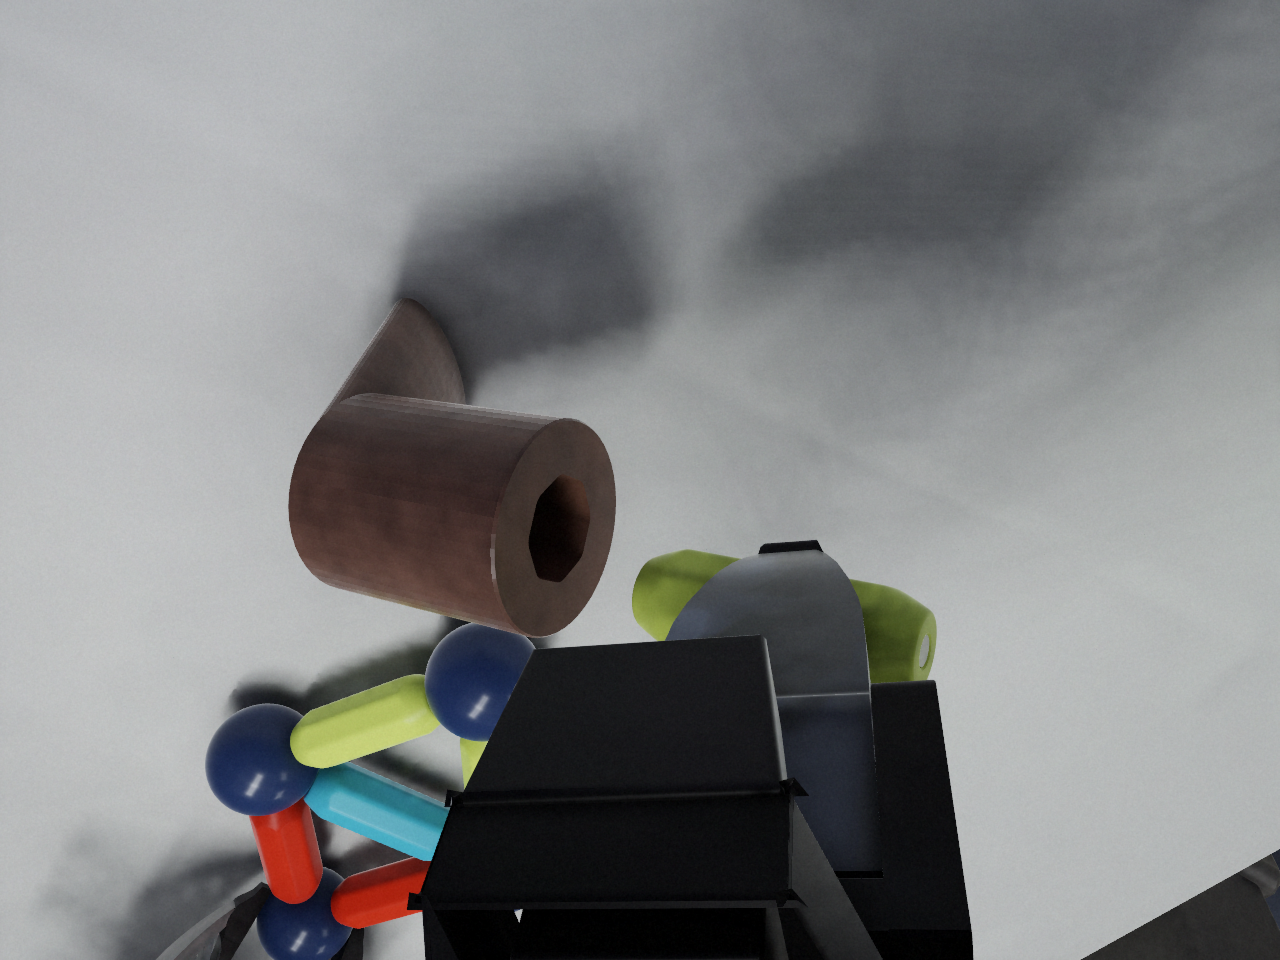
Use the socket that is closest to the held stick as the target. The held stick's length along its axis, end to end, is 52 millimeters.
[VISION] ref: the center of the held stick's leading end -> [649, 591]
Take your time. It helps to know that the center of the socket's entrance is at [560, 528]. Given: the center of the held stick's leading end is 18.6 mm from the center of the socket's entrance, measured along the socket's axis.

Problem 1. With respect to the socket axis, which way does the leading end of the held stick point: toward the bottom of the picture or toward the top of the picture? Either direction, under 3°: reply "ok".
ok
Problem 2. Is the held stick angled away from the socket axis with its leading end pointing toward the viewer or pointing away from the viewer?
away
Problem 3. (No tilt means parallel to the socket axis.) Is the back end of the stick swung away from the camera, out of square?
No
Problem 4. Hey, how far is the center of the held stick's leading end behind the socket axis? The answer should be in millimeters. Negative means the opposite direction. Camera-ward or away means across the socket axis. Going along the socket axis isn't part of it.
5.4
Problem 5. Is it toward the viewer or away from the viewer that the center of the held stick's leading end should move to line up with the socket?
toward
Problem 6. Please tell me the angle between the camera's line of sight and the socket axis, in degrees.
58
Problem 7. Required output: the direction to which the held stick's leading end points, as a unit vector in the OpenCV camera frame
[-0.84, -0.12, 0.53]
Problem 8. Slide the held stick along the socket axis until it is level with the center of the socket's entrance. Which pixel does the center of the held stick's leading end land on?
[566, 574]
